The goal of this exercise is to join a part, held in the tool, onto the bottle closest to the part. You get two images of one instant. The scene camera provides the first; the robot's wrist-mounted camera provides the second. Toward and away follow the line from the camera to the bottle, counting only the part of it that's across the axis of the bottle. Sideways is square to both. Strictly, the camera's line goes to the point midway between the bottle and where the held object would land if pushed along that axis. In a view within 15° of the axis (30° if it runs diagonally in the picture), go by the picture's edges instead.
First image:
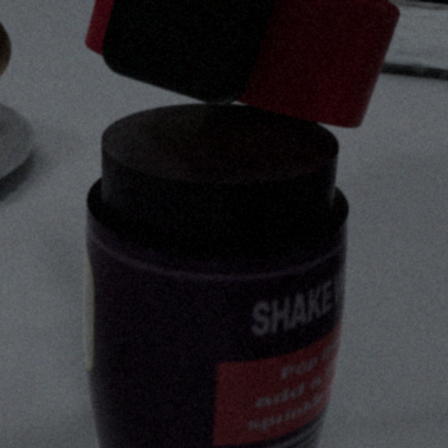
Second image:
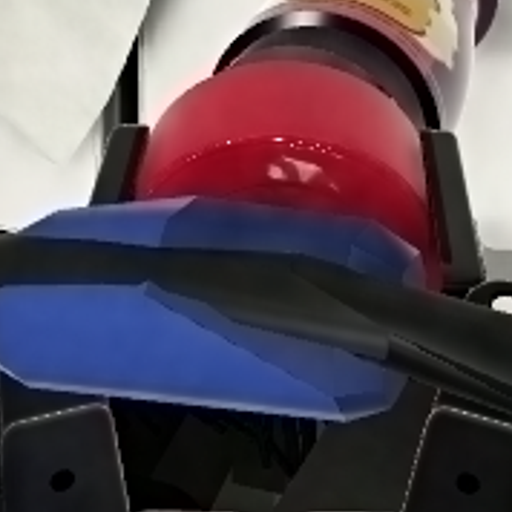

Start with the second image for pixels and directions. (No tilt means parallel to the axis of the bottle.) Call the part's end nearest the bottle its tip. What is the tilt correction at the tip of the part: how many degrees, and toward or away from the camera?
2° away from the camera
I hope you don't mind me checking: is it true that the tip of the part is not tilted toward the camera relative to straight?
No
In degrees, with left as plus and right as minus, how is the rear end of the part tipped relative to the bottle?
-19°
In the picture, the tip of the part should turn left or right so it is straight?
right
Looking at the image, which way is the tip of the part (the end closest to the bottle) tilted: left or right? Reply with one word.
left
